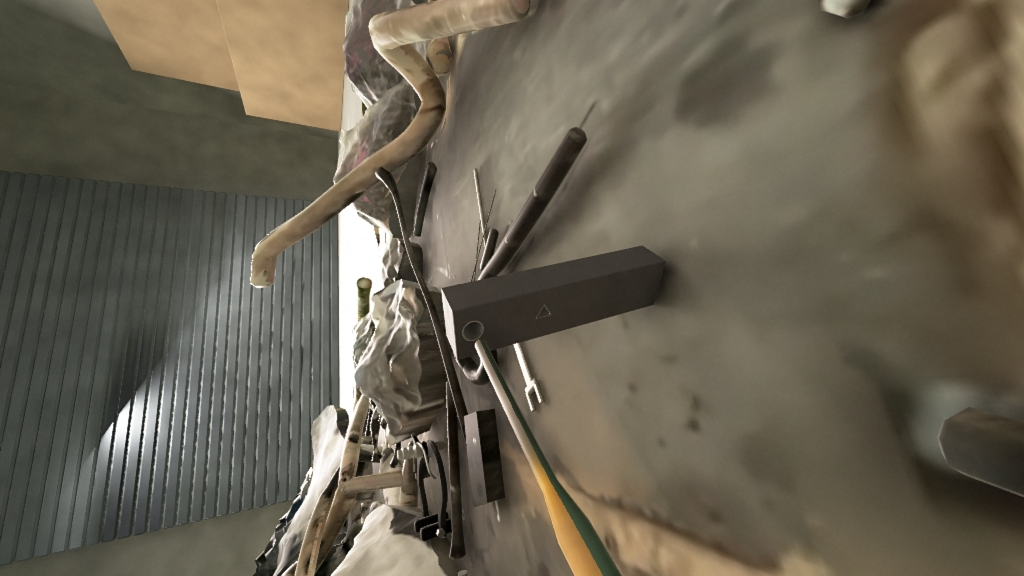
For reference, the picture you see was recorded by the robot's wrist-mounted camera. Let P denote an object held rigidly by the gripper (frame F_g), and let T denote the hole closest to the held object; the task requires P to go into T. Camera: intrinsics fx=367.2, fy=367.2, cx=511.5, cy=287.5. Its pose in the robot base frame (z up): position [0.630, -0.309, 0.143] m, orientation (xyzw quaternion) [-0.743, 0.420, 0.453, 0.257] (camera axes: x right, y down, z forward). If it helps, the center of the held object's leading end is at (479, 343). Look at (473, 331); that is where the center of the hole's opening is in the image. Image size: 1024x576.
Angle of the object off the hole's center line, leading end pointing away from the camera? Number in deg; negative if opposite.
0
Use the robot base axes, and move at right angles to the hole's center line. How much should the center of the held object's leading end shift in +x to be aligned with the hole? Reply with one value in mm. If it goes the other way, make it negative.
-3.8
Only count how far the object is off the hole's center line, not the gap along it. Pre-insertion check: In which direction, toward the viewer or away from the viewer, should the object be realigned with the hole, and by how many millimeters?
Away from the viewer, 4.4 mm
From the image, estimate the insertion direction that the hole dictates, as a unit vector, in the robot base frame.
[0.00, 1.00, 0.00]
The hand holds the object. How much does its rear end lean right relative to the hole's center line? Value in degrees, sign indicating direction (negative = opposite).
0
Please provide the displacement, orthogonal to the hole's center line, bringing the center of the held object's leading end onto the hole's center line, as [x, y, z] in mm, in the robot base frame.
[-3.8, 0.0, -2.2]
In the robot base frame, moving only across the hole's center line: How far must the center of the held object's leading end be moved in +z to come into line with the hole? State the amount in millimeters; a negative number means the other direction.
-2.2
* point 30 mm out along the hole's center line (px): (502, 387)
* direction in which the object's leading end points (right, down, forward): [-0.40, -0.51, 0.76]
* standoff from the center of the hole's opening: 12.0 mm
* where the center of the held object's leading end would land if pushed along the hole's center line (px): (469, 323)
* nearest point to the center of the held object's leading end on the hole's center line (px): (483, 351)
